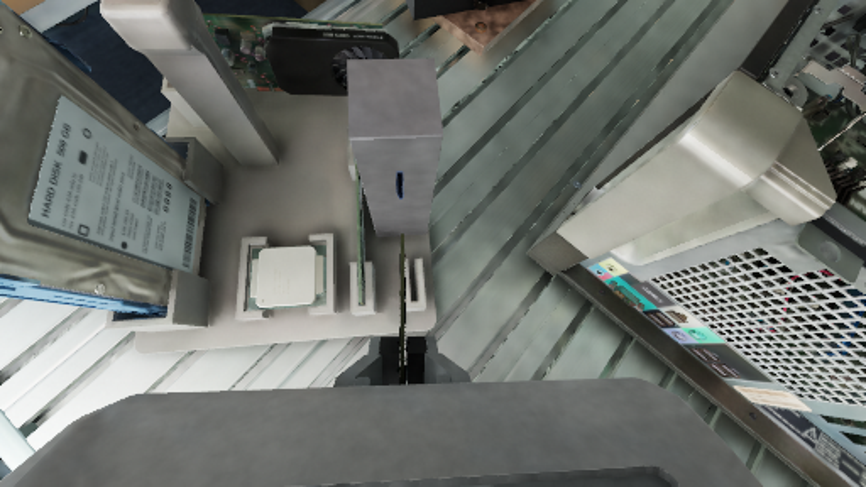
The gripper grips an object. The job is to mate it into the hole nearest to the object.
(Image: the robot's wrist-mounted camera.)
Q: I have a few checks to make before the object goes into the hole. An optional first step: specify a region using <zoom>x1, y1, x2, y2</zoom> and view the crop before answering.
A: <zoom>260, 160, 540, 440</zoom>
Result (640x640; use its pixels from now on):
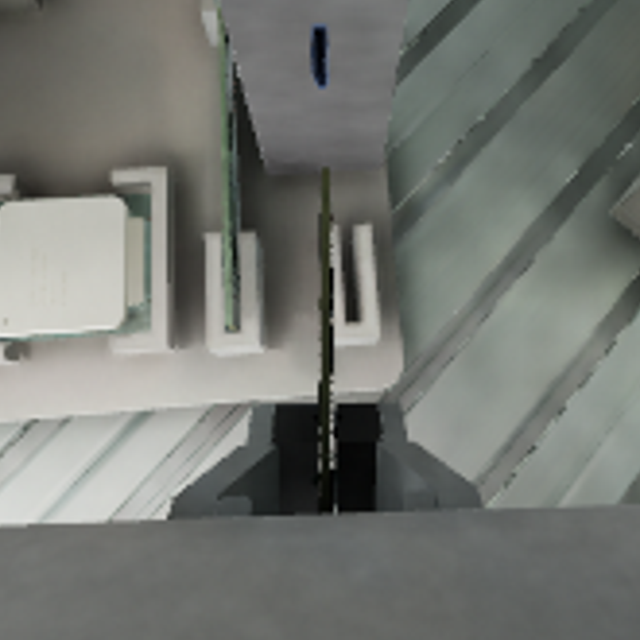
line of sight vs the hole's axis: 64 degrees
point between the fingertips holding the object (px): (327, 426)
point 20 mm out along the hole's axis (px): (325, 136)
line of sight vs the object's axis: 74 degrees
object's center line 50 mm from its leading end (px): (326, 416)
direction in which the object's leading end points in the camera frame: [-0.02, -0.96, 0.28]
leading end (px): (326, 188)

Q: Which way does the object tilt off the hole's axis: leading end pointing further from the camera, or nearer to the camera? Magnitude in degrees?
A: 0 degrees
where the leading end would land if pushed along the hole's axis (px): (317, 56)

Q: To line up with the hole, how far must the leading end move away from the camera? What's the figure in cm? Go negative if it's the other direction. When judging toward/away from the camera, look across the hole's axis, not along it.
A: 0.16

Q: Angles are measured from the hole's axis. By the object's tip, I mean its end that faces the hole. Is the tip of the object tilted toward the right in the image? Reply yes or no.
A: yes

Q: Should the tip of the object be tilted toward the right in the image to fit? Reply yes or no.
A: no
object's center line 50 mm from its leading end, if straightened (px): (342, 415)
